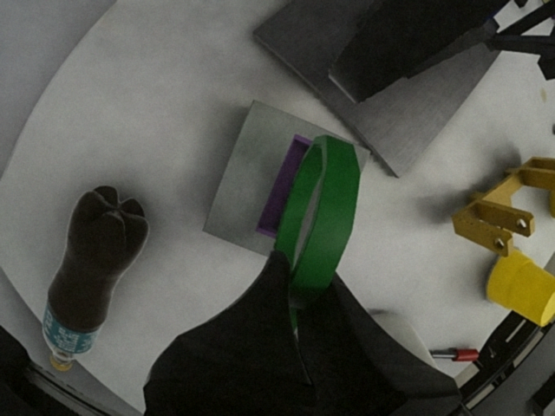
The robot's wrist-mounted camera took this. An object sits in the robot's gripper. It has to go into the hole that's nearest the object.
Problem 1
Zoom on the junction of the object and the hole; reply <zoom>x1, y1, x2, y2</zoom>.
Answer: <zoom>200, 60, 410, 270</zoom>
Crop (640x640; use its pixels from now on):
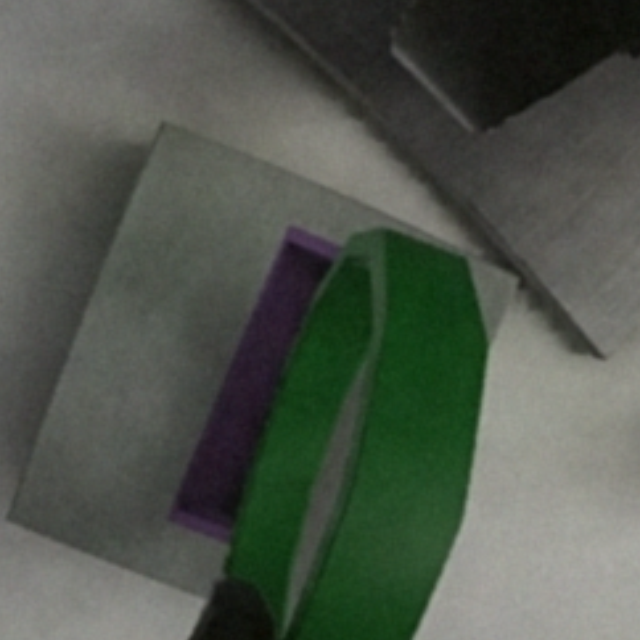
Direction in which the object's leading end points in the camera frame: [-0.04, -0.24, 0.97]
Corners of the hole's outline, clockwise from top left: (287, 239), (366, 274), (252, 538), (175, 508)

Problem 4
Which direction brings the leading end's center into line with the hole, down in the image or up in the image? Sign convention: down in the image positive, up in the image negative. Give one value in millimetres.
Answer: -6.1
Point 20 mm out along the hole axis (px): (277, 405)
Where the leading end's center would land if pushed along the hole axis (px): (287, 421)
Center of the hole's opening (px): (270, 392)

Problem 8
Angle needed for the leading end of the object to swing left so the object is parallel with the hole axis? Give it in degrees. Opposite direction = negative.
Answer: -1

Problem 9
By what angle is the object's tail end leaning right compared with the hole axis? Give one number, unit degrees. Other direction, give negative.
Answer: 1

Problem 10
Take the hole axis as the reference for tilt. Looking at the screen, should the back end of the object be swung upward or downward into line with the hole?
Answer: upward

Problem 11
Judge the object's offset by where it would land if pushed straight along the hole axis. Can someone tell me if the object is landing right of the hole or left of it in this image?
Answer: It's landing right of it.
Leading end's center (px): (294, 433)

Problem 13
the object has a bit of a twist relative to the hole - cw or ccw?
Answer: ccw
